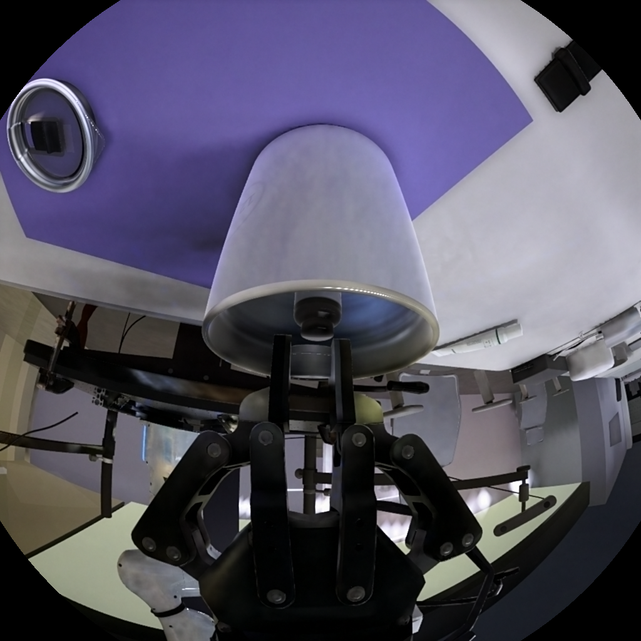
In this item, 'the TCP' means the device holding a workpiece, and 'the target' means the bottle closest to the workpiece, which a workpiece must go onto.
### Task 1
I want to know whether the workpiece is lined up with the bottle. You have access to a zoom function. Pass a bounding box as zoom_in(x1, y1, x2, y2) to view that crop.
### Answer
zoom_in(280, 300, 380, 400)
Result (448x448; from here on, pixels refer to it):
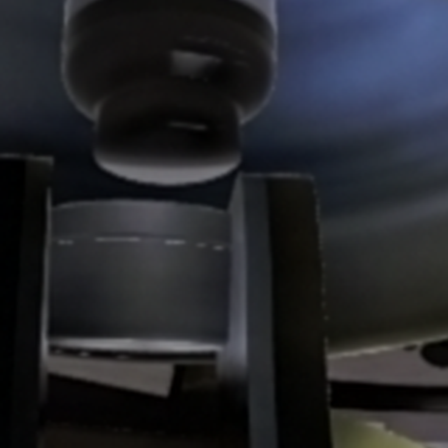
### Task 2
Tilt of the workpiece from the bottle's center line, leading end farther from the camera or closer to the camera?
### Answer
closer
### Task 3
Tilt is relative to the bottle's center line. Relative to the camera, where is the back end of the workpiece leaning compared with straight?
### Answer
Away from the camera
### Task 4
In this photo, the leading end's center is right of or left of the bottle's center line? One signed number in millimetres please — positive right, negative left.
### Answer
-3
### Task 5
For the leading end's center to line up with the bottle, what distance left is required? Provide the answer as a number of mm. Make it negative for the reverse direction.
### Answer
-3
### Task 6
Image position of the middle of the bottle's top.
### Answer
[167, 155]
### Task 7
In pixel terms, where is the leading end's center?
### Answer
[141, 218]
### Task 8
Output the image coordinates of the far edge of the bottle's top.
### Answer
[166, 184]
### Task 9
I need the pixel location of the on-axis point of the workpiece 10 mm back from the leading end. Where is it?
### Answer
[138, 312]
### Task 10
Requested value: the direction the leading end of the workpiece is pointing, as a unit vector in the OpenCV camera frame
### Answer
[0.02, -0.96, 0.28]
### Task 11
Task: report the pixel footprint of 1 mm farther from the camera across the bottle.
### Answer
3.8
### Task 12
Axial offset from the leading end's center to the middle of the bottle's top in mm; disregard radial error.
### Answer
7 mm
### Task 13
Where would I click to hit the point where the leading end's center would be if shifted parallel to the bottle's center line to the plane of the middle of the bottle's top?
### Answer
[142, 155]
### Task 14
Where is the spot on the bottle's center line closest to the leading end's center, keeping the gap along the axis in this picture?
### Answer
[166, 218]
